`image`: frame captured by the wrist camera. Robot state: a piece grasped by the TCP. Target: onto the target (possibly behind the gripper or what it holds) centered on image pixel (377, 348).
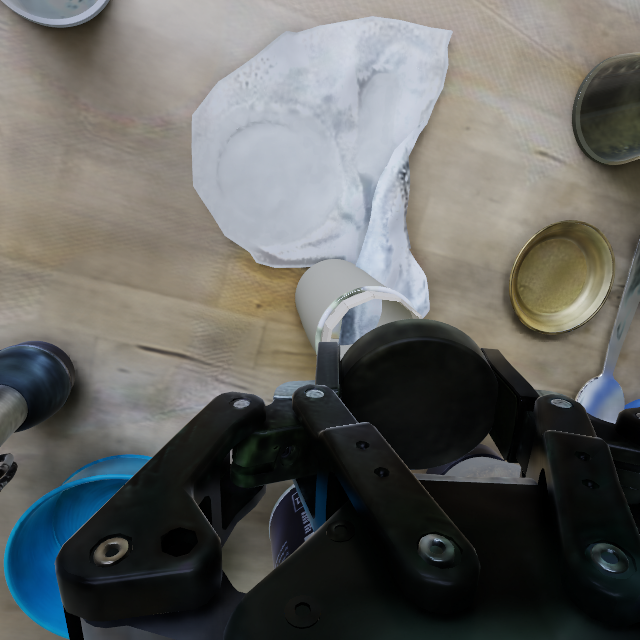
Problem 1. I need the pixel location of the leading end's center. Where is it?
(410, 385)
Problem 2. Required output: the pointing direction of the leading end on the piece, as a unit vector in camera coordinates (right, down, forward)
[0.02, -0.44, 0.90]
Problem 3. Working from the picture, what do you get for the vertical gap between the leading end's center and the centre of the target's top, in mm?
39.3 mm
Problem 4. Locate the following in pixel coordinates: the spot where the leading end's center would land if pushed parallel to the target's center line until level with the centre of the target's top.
(376, 348)
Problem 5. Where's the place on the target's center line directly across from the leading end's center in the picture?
(412, 384)
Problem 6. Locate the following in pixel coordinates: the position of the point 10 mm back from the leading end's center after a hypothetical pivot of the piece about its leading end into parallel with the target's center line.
(422, 397)
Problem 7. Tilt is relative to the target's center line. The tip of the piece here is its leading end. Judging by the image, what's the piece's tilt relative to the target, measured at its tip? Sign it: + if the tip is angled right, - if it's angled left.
11°
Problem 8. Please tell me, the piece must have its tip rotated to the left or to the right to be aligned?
To the left.
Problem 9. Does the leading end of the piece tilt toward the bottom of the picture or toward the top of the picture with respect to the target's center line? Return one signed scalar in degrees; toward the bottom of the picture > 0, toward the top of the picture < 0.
-11
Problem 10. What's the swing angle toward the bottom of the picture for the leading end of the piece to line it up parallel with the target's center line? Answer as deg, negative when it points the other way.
11
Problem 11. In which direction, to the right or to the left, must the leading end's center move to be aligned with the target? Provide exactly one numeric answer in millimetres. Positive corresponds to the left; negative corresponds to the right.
-0.5
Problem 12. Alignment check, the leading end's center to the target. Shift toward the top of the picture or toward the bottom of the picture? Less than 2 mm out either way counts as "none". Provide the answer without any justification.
none
